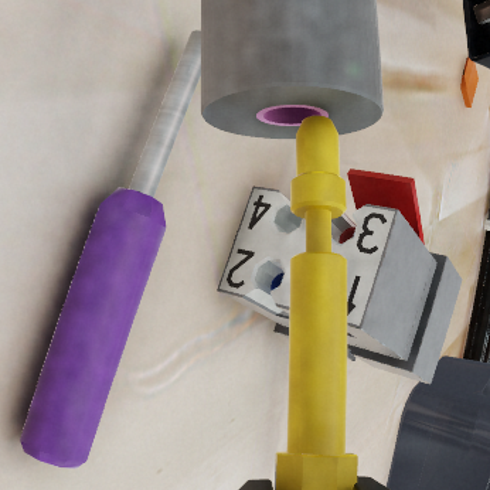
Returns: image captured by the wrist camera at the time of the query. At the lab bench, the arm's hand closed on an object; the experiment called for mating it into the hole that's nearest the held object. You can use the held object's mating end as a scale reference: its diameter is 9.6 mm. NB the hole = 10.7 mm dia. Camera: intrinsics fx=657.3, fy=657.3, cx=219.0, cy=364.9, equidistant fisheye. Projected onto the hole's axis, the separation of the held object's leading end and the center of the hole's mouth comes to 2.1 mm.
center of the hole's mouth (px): (292, 115)
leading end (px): (317, 121)
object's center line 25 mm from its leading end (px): (318, 255)
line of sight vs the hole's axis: 73 degrees
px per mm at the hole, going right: 5.4
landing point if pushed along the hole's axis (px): (316, 110)

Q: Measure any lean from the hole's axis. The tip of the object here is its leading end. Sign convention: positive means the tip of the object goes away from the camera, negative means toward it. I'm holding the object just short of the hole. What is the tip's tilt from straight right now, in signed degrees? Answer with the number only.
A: 9

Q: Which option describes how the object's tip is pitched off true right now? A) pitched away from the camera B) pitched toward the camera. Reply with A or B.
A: A

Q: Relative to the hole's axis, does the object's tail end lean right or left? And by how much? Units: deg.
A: 1 degree left

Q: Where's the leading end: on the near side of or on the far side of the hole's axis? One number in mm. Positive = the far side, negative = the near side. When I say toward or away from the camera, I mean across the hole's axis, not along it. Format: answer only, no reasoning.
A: -3.4

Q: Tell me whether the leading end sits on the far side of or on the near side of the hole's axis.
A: near side
